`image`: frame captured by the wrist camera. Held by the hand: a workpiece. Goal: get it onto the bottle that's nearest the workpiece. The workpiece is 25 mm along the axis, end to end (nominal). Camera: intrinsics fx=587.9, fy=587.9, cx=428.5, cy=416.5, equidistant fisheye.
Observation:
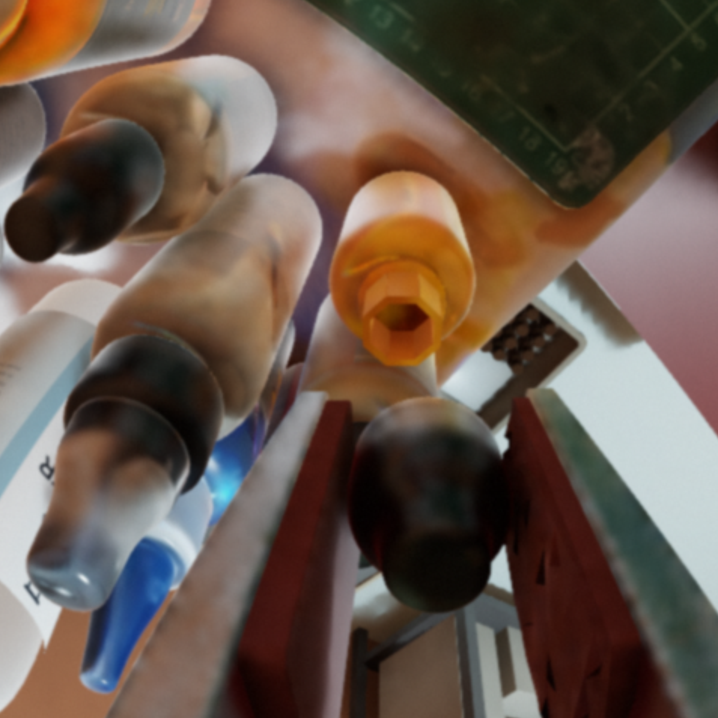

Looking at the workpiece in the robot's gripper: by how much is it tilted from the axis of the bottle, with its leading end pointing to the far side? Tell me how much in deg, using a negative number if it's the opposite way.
17.5
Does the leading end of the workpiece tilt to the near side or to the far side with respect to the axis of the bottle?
far side
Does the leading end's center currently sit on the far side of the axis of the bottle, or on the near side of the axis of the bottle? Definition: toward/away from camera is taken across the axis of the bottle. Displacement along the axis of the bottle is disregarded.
far side
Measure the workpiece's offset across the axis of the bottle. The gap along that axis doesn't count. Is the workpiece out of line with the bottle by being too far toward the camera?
No
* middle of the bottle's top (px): [401, 332]
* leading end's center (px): [426, 466]
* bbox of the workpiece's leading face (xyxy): [353, 395, 500, 530]
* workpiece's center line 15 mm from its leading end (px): [430, 522]
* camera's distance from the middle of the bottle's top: 10.5 cm
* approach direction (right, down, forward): [-0.04, -0.59, 0.80]
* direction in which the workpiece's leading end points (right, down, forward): [-0.03, -0.32, 0.95]
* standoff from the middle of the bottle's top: 34 mm
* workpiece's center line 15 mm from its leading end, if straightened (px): [431, 554]
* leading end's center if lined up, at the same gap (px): [402, 458]
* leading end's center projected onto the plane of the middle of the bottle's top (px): [420, 338]
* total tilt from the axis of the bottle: 17.5 degrees
